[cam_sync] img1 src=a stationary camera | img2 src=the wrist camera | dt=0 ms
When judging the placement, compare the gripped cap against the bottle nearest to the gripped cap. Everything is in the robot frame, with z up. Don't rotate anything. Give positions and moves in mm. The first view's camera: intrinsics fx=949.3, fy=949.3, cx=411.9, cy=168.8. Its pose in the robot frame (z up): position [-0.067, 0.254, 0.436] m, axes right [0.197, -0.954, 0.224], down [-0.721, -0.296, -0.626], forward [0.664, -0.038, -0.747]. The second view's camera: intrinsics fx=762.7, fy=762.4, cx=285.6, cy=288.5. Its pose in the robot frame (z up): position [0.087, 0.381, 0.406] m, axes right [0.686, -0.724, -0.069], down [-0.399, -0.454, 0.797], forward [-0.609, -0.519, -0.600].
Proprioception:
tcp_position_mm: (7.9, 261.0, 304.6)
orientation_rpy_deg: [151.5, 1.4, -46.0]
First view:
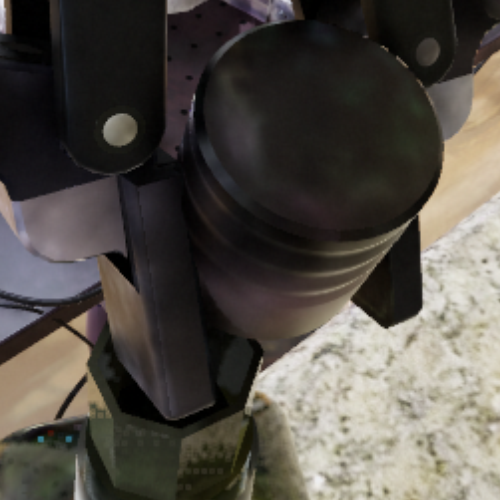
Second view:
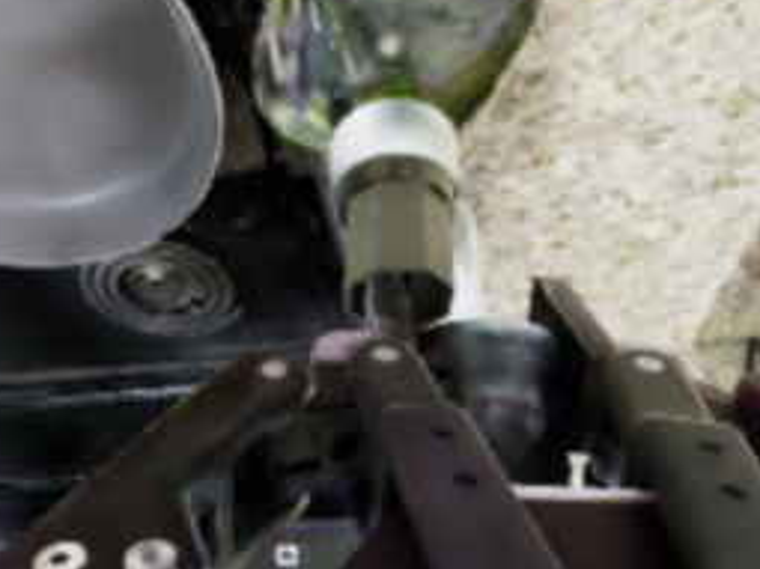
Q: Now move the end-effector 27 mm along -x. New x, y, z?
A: (-19.1, 261.0, 304.6)
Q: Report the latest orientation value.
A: [151.5, 1.4, -46.0]
